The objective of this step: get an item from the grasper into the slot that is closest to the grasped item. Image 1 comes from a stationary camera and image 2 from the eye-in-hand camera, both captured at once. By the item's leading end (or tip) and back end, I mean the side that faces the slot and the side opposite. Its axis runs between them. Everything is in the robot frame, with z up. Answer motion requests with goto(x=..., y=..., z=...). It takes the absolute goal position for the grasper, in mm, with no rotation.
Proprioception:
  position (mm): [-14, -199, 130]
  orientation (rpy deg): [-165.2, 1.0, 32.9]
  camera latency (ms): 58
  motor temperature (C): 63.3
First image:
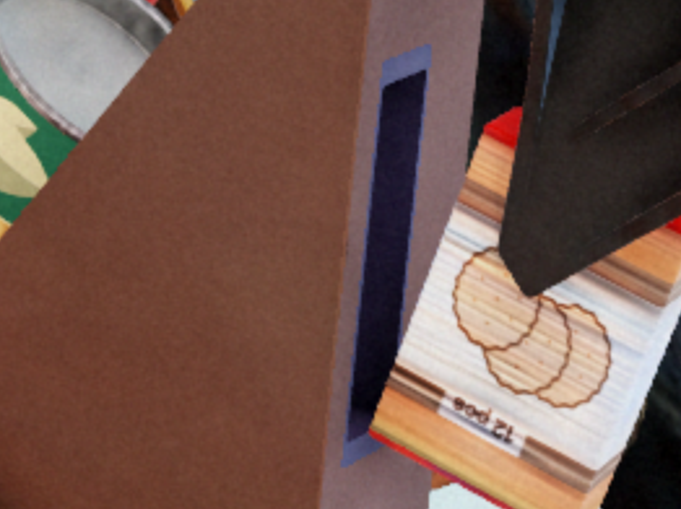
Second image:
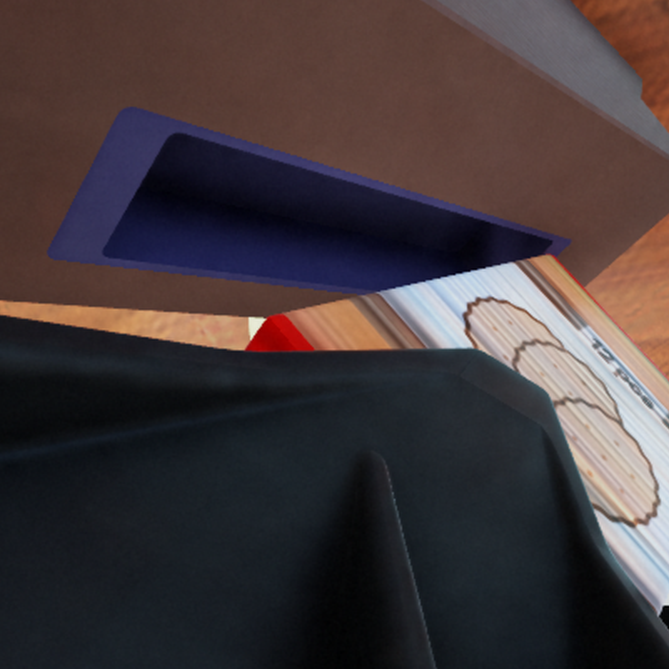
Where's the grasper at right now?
[-14, -199, 130]
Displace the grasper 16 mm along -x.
goto(x=-30, y=-199, z=130)
